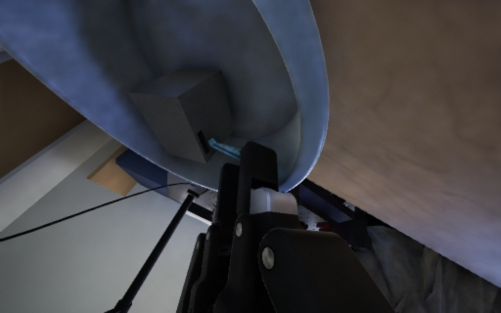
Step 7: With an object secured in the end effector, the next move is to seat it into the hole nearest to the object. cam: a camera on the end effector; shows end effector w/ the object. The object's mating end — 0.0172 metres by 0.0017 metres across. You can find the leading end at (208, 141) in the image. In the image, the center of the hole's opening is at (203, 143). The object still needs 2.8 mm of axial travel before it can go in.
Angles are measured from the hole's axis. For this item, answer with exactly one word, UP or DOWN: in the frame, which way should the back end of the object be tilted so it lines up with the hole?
UP
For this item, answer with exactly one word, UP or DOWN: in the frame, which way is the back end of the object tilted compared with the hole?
DOWN
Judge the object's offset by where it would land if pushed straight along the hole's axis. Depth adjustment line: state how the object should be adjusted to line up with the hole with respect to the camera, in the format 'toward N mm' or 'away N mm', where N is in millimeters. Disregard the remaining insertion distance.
toward 1.8 mm
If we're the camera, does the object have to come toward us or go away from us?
toward us
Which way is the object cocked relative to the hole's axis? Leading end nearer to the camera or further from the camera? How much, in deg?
nearer, 1 degree
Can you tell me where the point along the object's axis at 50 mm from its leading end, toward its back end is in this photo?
(270, 168)
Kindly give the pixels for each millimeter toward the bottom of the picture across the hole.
1.3
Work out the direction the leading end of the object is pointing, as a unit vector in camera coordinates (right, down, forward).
[-0.88, -0.37, 0.30]
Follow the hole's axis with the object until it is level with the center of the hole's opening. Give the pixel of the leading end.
(205, 141)
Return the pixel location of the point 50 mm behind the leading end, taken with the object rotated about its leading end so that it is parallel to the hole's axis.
(273, 155)
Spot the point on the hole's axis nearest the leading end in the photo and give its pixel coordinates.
(206, 143)
